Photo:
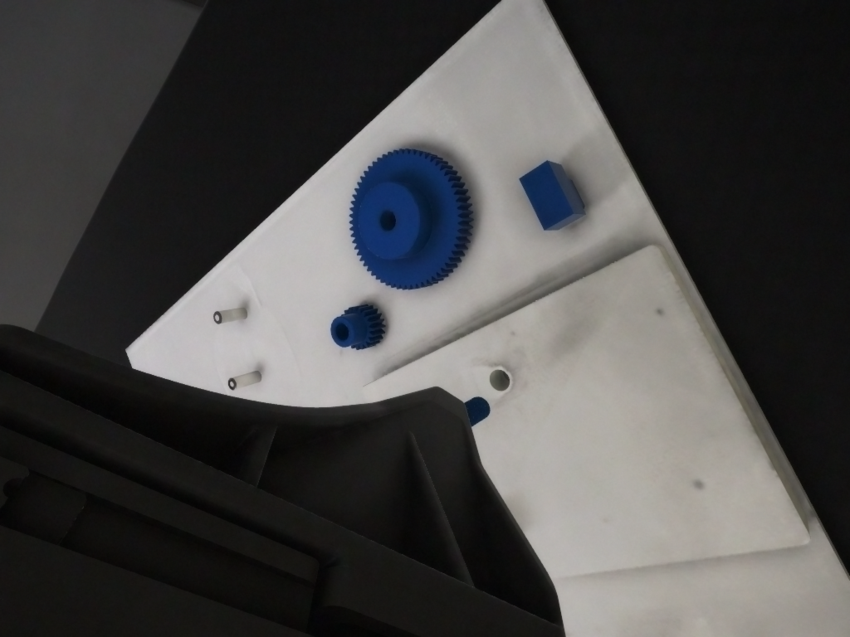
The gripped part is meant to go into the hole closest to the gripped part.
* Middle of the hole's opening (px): (499, 380)
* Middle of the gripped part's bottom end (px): (480, 407)
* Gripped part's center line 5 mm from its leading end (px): (473, 411)
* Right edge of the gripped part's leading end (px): (490, 409)
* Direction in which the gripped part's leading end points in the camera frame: [0.57, -0.14, 0.81]
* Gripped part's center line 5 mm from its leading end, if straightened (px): (473, 411)
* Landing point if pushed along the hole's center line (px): (515, 383)
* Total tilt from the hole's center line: 1.8°
